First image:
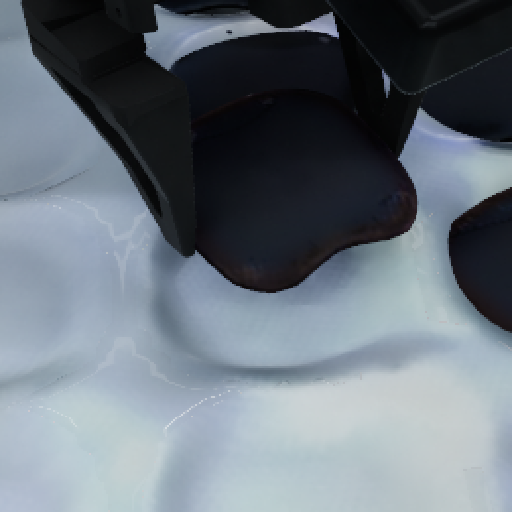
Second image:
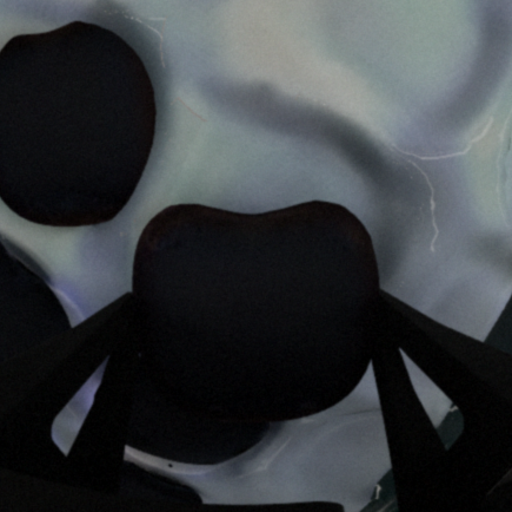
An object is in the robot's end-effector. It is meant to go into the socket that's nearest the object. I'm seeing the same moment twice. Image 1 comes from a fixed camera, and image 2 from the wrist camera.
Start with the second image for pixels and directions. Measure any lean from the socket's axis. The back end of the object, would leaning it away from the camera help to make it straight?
Yes
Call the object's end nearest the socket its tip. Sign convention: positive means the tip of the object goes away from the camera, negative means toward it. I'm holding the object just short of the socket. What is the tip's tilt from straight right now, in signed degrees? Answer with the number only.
9
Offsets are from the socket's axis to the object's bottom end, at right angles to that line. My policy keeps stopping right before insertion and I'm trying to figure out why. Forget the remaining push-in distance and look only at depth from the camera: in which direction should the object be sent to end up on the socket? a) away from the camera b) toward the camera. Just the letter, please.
b
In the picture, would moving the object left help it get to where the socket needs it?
No
